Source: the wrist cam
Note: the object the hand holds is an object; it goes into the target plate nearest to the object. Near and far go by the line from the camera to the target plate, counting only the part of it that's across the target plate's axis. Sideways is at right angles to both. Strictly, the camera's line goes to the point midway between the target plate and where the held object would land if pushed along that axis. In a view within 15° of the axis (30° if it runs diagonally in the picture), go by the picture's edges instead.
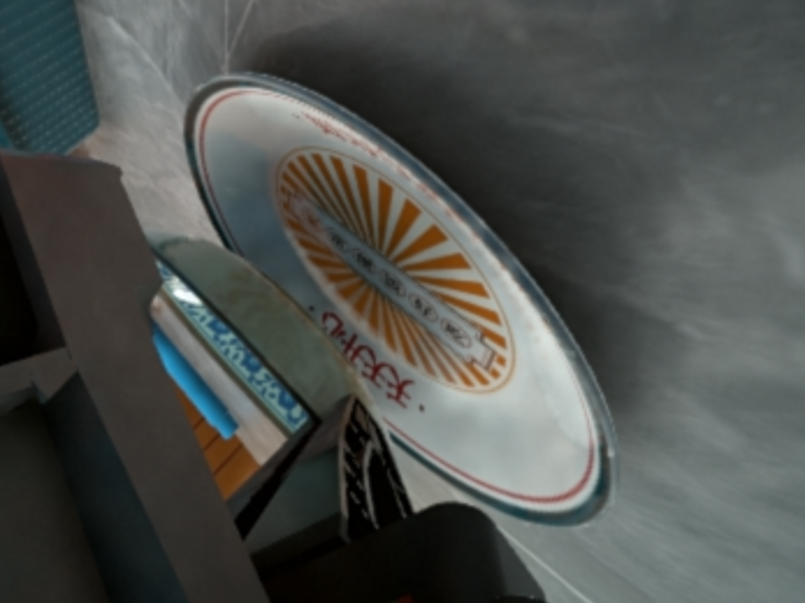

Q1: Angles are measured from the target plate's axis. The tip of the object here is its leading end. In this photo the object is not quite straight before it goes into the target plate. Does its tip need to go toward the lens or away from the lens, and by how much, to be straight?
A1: Away from the lens, 5°

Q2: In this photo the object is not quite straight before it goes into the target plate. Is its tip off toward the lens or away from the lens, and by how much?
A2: Toward the lens, 5°

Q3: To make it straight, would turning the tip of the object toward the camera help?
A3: No

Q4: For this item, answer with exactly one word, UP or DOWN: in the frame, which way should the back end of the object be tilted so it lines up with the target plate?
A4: UP

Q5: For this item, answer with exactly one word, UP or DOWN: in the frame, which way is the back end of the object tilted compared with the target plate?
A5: DOWN

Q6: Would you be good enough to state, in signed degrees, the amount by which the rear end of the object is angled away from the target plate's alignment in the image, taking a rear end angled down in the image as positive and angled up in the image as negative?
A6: +3°

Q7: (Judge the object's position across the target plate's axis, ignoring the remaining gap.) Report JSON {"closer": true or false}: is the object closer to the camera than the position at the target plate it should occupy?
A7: {"closer": false}

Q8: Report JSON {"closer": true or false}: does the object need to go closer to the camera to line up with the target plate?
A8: {"closer": true}

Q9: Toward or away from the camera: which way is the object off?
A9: Away from the camera
